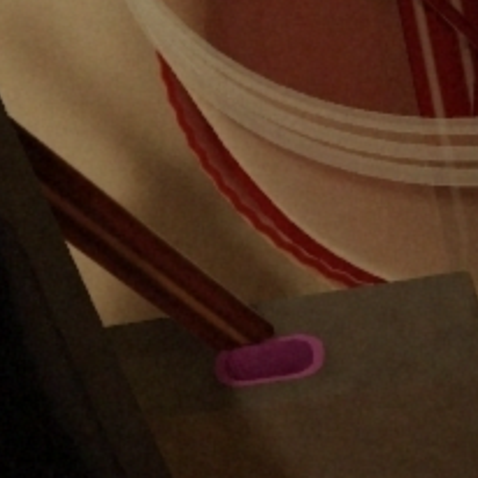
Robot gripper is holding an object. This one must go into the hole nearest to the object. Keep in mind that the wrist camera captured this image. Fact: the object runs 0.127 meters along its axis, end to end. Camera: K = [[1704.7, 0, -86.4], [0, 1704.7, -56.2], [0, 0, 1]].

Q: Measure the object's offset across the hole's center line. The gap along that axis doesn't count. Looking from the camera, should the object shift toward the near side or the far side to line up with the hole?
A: Near side

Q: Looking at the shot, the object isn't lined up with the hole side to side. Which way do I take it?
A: Right

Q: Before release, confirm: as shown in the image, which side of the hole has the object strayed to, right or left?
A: Left

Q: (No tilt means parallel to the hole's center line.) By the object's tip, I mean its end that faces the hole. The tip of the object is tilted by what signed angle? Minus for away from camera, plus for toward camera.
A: -6°

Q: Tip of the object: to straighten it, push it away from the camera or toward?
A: Toward

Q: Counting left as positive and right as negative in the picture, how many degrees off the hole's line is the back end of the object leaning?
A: 14°
